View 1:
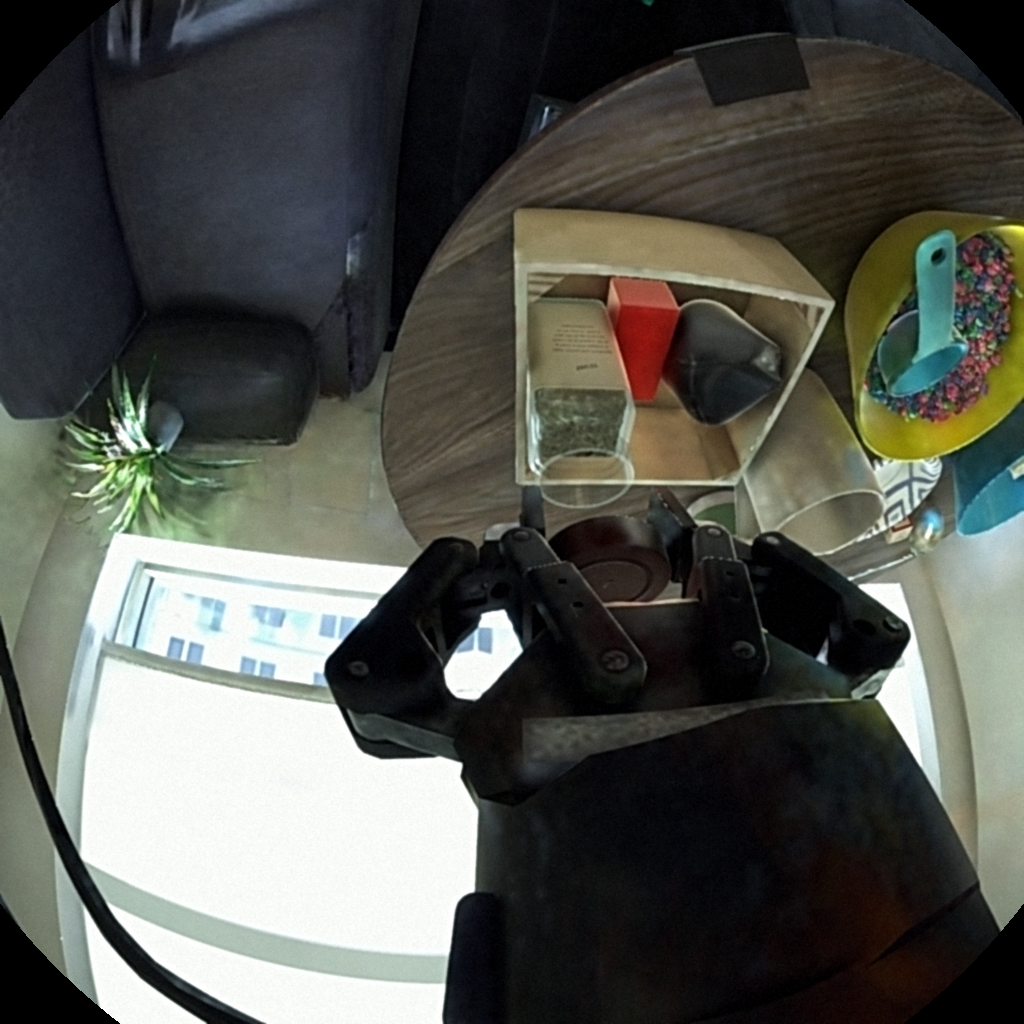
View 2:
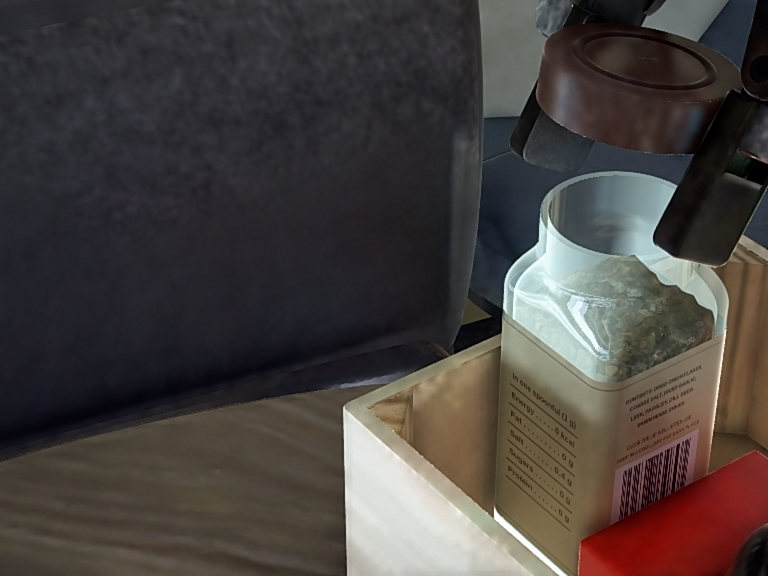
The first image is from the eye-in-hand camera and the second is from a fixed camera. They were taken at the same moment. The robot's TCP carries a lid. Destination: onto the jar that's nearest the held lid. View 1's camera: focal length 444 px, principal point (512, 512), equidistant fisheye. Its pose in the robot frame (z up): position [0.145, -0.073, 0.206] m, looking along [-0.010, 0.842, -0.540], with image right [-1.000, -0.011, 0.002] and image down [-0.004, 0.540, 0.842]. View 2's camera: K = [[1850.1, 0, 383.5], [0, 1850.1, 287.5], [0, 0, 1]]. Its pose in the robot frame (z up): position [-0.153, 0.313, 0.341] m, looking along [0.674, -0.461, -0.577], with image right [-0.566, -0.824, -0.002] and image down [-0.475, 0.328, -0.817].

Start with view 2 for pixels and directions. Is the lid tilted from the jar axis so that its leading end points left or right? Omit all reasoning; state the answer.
Left
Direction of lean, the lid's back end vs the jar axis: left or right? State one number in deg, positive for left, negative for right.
-7
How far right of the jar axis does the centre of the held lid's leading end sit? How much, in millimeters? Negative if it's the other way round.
0.4
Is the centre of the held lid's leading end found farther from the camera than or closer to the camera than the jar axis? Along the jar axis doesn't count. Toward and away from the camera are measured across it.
Closer
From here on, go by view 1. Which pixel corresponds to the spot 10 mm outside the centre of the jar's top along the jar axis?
(587, 502)
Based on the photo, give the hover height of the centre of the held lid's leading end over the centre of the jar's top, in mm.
30.8
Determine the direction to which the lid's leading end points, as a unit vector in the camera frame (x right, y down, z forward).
[0.01, -0.73, 0.68]
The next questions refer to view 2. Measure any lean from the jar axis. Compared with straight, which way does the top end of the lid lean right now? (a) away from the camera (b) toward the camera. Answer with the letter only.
a
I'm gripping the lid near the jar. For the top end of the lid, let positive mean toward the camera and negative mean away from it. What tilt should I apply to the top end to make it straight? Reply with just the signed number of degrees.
8
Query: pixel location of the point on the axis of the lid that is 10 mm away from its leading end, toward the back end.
(643, 70)
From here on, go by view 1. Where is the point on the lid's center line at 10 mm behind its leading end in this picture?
(606, 580)
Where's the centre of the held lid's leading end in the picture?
(603, 556)
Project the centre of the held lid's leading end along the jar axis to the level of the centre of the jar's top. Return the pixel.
(594, 486)
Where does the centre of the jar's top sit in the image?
(584, 480)
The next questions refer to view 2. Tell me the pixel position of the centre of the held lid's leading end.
(633, 111)
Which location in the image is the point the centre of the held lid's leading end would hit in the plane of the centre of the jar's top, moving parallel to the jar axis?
(623, 227)
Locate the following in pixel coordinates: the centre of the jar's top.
(622, 214)
